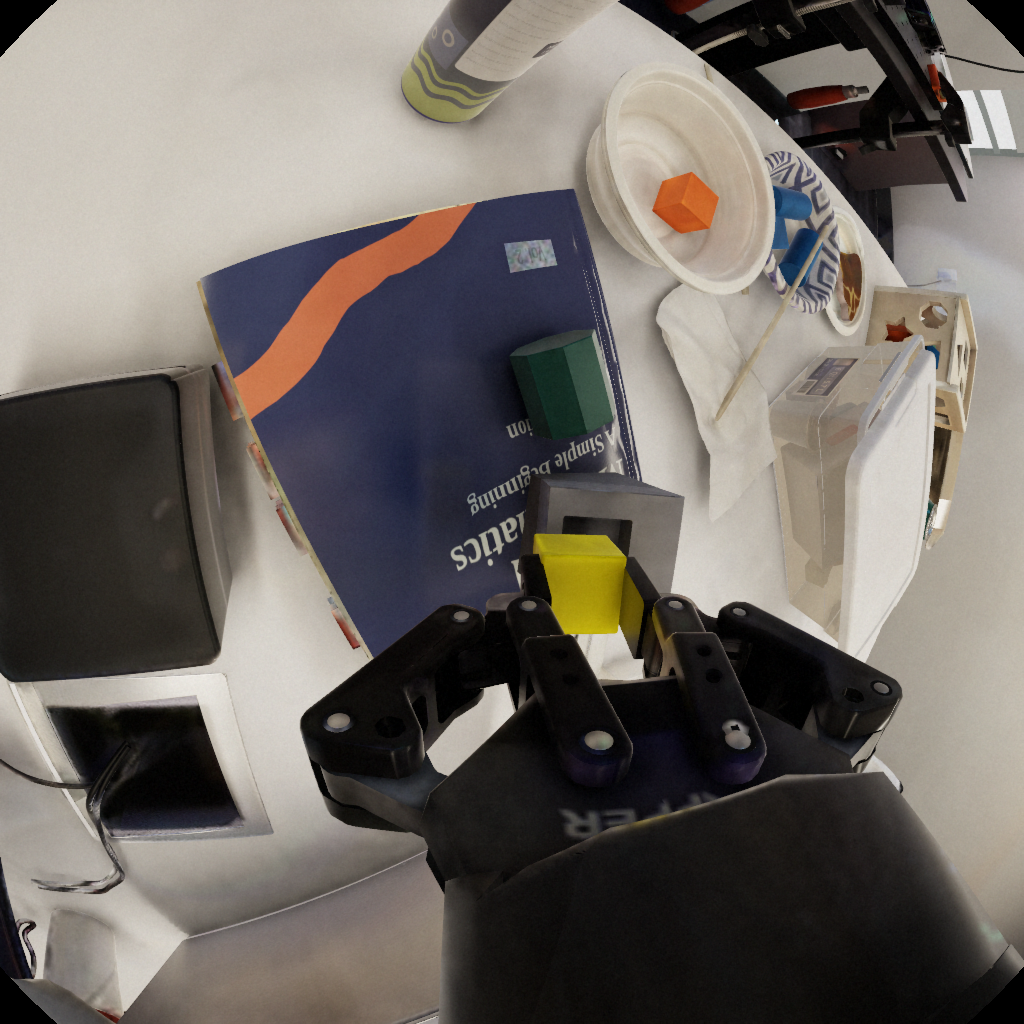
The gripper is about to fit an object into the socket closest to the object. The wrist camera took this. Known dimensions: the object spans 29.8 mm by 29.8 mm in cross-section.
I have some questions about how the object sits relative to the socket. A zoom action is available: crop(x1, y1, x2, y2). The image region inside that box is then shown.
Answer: crop(450, 450, 720, 720)
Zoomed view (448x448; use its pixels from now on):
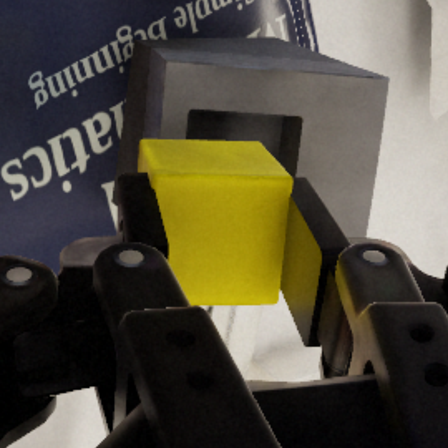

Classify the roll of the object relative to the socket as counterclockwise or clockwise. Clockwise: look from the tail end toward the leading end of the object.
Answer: Counterclockwise

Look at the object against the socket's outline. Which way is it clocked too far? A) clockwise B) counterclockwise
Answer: B

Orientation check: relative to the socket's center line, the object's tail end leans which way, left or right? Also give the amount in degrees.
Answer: 0°
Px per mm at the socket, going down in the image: 3.7
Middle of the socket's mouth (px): [240, 170]
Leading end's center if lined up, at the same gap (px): [252, 183]
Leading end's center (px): [196, 198]
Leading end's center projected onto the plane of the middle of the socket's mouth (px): [188, 184]
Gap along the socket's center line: 12.7 mm
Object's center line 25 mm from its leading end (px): [215, 235]

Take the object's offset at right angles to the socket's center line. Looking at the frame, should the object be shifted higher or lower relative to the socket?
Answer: Higher

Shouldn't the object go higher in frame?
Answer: Yes
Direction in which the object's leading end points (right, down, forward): [-0.05, -0.21, 0.98]
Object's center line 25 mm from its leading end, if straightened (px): [216, 231]
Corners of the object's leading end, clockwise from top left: [139, 137], [260, 140], [249, 253], [132, 253]
